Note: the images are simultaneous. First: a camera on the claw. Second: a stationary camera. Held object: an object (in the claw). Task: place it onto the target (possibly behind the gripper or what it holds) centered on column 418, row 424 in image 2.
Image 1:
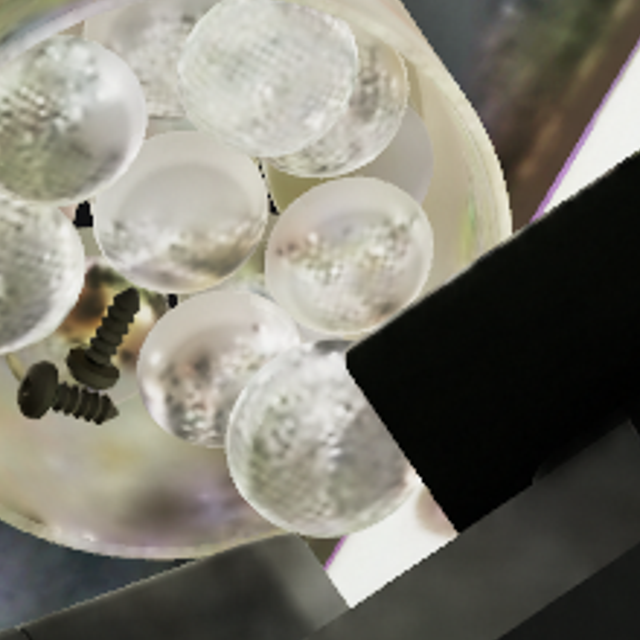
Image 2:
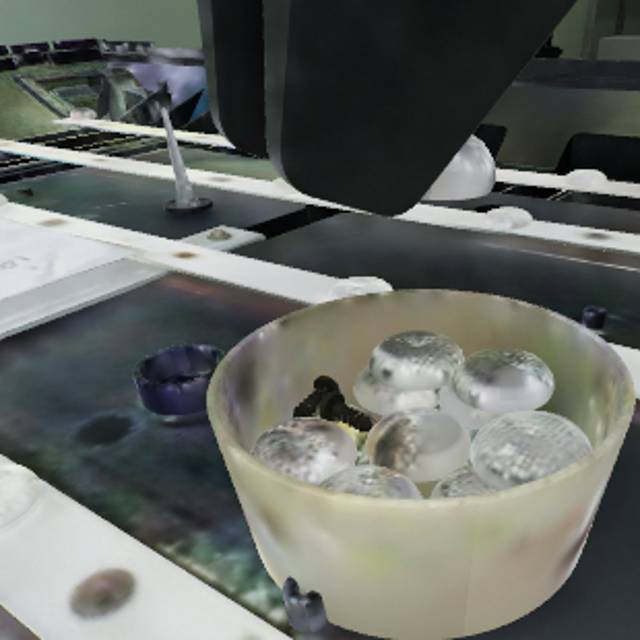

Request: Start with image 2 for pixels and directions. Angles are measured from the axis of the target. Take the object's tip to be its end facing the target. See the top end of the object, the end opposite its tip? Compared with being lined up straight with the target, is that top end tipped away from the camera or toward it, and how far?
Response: Away from the camera, 2 degrees.
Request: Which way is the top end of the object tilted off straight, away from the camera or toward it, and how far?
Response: Away from the camera, 2 degrees
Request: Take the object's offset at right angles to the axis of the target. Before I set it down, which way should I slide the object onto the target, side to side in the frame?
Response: Right
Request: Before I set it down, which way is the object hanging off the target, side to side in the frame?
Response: Left
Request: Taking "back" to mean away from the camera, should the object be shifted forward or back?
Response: back
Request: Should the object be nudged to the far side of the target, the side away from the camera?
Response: Yes
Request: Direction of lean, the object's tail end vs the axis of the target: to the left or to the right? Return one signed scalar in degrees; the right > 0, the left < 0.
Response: +5
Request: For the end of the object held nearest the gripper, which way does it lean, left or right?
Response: right
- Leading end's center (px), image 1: (329, 431)
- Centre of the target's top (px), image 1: (186, 231)
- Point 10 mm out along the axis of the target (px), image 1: (199, 290)
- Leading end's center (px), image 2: (411, 180)
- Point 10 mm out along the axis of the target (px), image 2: (418, 359)
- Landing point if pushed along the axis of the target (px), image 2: (414, 454)
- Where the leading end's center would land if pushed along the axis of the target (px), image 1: (266, 224)
